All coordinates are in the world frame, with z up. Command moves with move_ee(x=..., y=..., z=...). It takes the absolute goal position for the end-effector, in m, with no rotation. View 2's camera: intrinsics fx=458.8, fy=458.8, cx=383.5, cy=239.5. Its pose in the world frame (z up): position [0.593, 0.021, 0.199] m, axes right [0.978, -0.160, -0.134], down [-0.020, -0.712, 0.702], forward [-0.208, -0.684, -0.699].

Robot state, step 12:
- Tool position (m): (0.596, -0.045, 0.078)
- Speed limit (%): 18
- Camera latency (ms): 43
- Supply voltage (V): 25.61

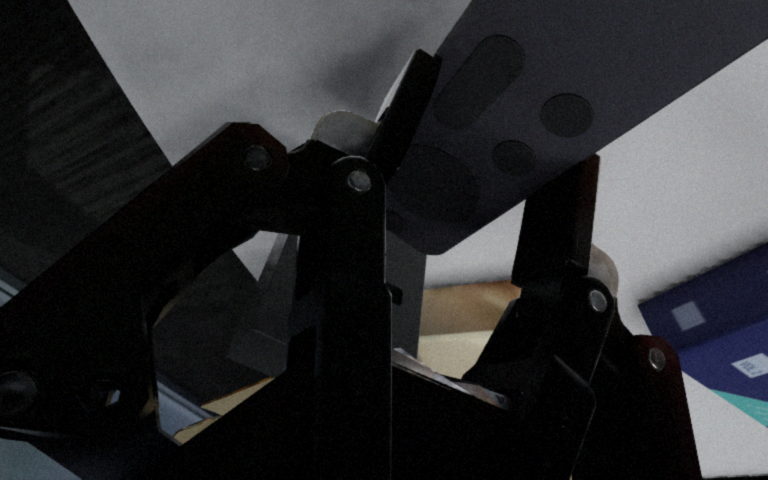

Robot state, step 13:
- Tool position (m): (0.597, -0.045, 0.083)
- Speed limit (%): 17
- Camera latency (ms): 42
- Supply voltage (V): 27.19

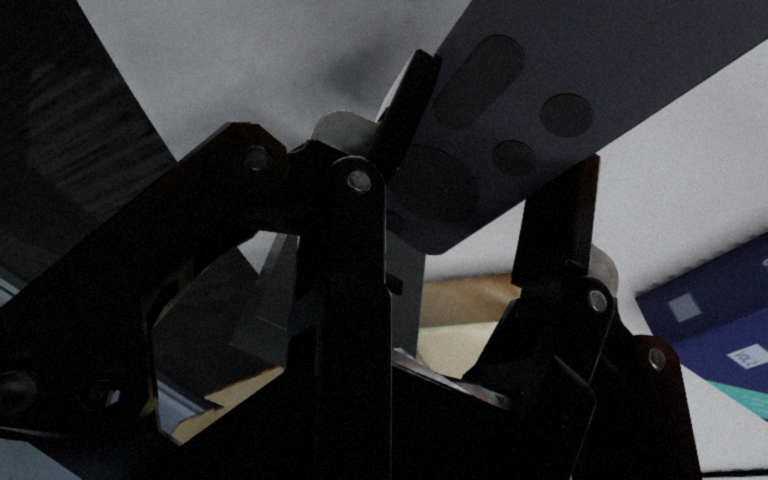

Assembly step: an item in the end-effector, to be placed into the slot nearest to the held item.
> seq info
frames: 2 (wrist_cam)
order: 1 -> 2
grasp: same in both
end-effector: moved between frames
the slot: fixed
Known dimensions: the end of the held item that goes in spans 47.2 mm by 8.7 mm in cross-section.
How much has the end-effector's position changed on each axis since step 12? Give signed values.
(0.001, 0.000, 0.005)
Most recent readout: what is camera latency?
42 ms
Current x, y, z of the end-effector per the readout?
(0.597, -0.045, 0.083)
